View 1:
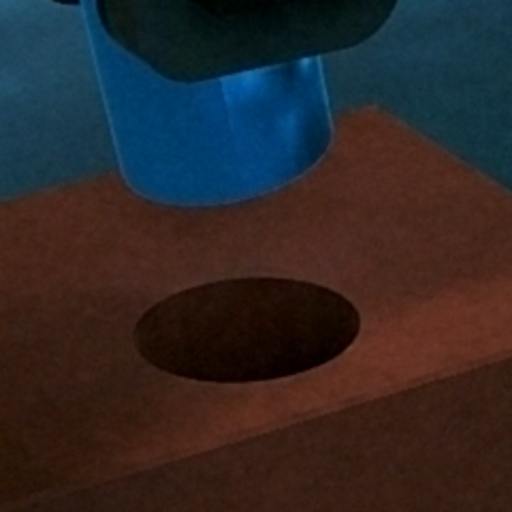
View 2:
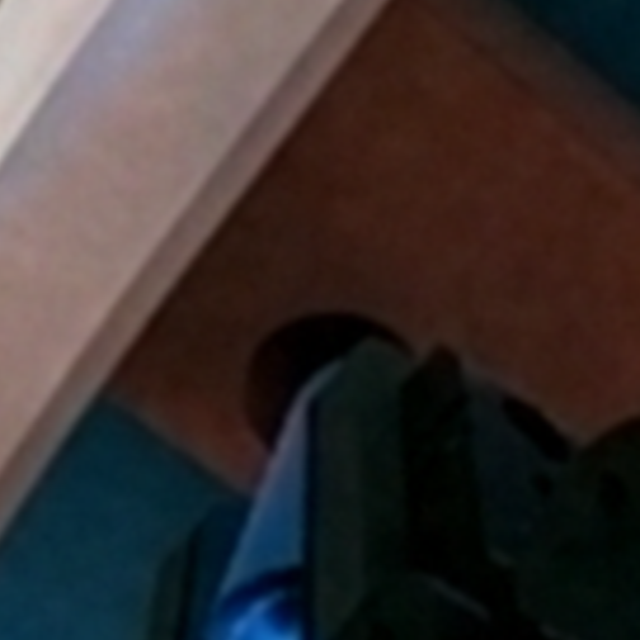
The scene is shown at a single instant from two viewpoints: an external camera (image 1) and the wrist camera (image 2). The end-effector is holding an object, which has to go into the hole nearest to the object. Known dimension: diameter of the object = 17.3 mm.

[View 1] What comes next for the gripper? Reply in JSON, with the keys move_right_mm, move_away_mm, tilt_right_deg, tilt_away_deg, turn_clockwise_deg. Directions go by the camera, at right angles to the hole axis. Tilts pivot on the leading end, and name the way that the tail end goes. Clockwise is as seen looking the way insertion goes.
{"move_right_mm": 0.4, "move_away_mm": -5.7, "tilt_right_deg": 7, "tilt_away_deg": 4, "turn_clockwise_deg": 0}
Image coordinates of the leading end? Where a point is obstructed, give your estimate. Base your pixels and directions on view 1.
(227, 153)
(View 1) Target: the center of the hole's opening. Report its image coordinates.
(246, 327)
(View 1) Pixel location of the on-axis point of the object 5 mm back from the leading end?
(215, 97)
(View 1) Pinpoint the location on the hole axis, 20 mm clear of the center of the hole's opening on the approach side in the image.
(228, 95)
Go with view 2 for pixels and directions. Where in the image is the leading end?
(383, 438)
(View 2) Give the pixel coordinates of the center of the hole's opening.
(334, 395)
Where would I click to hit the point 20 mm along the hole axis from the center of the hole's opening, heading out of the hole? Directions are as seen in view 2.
(327, 506)
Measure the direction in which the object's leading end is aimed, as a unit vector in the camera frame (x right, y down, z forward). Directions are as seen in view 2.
[0.18, -0.25, 0.95]
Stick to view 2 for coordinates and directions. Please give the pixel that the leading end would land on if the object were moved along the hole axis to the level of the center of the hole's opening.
(384, 370)
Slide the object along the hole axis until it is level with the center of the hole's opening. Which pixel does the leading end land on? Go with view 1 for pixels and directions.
(239, 297)
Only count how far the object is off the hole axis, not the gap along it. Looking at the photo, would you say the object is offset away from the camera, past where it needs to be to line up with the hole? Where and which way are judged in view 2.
No
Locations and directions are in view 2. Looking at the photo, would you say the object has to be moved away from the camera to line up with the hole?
Yes
